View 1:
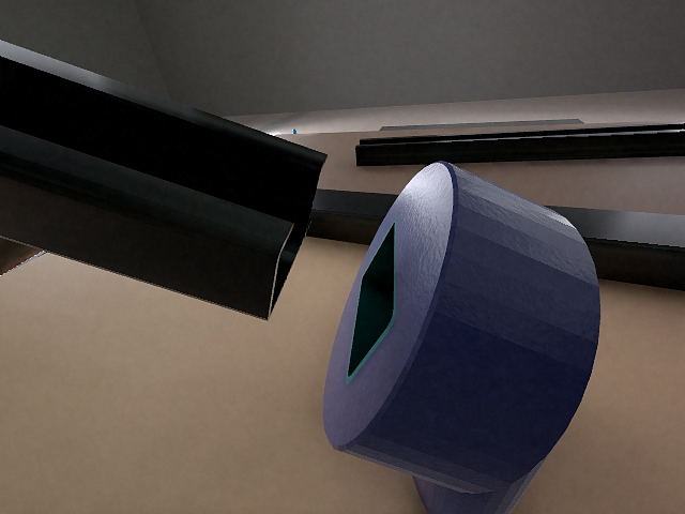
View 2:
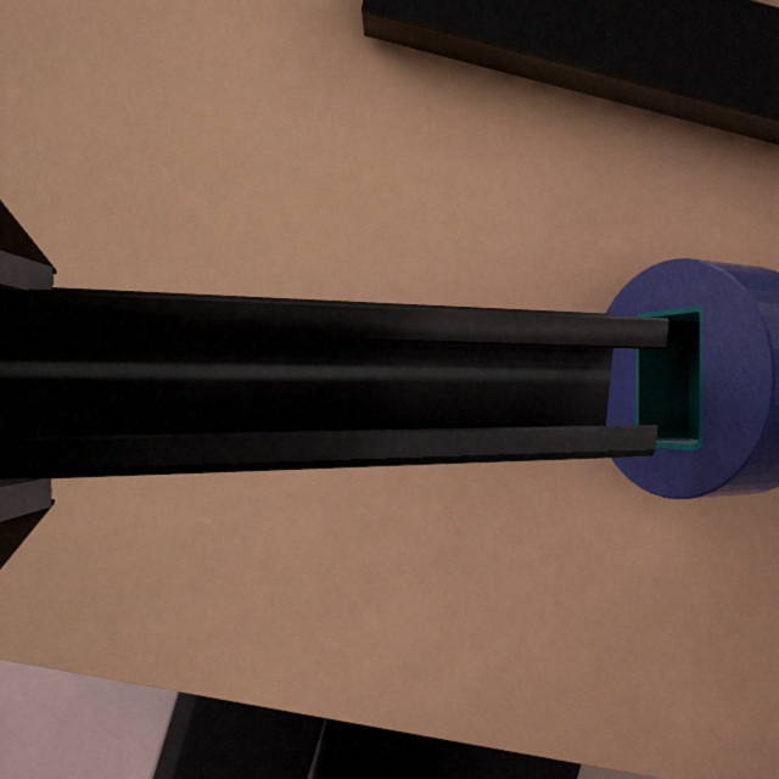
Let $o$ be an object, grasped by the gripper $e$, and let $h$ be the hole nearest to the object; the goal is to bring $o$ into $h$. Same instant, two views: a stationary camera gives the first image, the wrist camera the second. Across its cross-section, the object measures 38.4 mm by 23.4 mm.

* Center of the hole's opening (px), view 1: (373, 292)
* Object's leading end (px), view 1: (300, 233)
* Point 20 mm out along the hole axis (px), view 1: (304, 265)
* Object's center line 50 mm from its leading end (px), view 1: (91, 163)
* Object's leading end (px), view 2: (633, 383)
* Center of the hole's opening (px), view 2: (667, 379)
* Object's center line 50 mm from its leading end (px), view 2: (476, 382)
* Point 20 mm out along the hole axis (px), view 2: (617, 378)
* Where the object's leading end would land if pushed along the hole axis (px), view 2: (693, 384)
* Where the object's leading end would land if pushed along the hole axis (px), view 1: (390, 269)

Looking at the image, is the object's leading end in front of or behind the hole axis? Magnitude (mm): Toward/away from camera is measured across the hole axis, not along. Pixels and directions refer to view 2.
In front, 10.3 mm

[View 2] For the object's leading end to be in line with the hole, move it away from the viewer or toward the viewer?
Away

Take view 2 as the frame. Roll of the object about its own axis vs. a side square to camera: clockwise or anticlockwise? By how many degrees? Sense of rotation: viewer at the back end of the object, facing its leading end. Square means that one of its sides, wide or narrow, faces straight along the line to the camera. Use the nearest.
Clockwise, 8°

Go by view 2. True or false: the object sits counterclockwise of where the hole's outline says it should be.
False.

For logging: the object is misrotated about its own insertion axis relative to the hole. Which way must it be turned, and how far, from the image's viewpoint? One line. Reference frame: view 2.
counterclockwise 9 degrees

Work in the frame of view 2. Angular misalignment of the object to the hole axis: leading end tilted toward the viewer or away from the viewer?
Toward
